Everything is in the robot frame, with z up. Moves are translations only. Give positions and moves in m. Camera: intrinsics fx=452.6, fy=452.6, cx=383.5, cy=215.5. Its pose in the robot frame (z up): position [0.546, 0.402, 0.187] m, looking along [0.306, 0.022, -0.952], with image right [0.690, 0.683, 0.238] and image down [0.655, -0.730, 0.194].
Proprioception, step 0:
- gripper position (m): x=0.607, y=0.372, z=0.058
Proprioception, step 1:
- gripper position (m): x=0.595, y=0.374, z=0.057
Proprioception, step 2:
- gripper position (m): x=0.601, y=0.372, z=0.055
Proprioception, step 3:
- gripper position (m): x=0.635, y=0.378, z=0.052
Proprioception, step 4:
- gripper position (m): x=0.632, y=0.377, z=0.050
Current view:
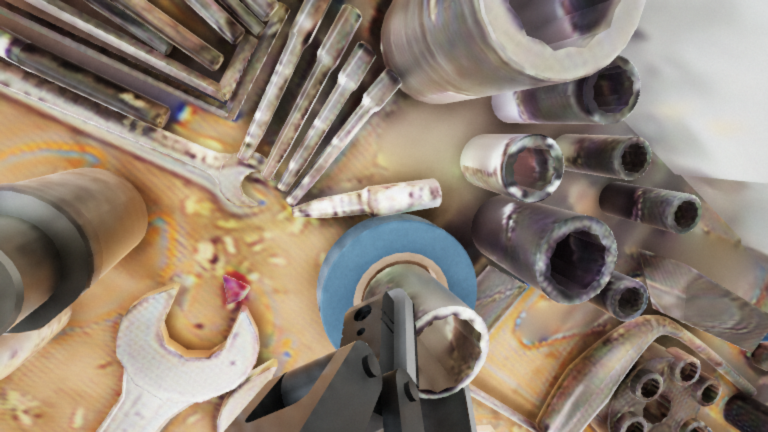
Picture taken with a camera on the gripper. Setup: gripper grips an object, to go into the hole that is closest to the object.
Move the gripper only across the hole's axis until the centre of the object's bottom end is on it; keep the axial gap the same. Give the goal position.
x=0.635, y=0.377, z=0.050
